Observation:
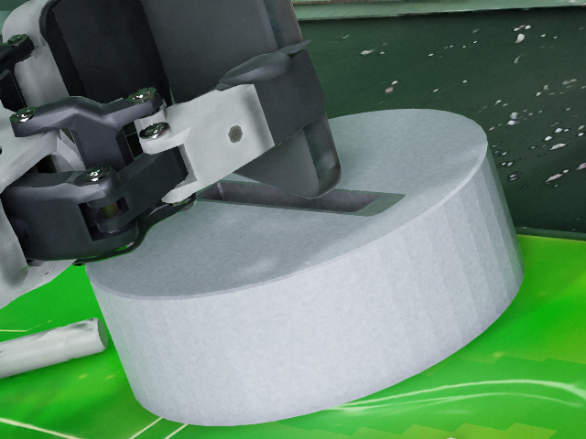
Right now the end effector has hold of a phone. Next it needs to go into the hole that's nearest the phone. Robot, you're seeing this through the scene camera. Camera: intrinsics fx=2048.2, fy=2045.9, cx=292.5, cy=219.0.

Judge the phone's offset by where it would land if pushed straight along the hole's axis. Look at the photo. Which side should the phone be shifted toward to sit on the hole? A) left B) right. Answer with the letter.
B

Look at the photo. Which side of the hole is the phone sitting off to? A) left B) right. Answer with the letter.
A

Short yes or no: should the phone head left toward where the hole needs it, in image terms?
No

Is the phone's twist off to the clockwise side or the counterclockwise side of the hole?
clockwise

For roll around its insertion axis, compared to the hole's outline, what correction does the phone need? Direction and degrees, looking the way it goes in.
Counterclockwise 10°

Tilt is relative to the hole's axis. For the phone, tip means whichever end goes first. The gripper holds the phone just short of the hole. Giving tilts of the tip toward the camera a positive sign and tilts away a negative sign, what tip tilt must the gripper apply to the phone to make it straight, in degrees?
+3°

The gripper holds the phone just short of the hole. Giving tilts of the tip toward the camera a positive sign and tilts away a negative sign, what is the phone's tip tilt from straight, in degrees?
-3°

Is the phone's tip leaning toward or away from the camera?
It's leaning away from the camera.

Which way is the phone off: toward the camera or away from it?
Away from the camera, 4.1 mm.
